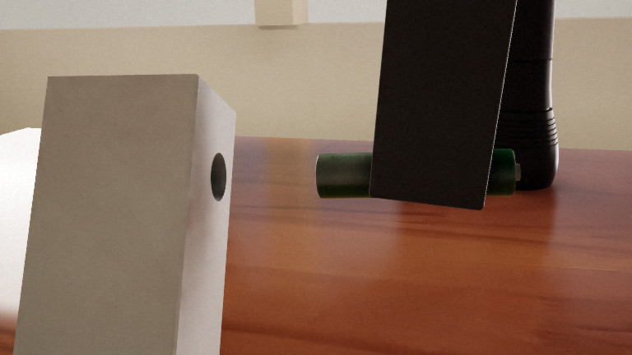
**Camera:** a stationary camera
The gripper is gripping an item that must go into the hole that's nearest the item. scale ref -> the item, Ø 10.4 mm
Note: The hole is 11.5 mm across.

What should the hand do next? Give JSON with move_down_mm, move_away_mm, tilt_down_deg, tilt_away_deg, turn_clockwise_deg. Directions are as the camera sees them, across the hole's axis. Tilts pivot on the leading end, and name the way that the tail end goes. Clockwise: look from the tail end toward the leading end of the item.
{"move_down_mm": 0.4, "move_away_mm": 0.2, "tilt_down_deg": 2, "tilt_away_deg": 0, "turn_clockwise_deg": 0}
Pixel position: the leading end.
[319, 176]
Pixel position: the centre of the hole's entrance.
[218, 177]
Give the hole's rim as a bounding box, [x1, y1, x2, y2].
[210, 152, 226, 201]
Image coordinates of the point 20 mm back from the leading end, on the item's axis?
[406, 174]
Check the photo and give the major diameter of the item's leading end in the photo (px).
45
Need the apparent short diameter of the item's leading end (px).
8
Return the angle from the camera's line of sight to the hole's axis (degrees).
71
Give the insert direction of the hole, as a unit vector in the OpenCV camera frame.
[-0.98, -0.01, 0.18]
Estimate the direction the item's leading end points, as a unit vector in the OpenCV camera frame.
[-0.98, 0.02, 0.18]
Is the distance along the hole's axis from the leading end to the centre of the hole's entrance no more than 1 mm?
No
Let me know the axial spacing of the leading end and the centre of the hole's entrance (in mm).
24.2
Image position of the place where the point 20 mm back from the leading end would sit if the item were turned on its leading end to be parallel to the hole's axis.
[406, 177]
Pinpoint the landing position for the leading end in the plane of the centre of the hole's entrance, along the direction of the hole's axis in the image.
[218, 175]
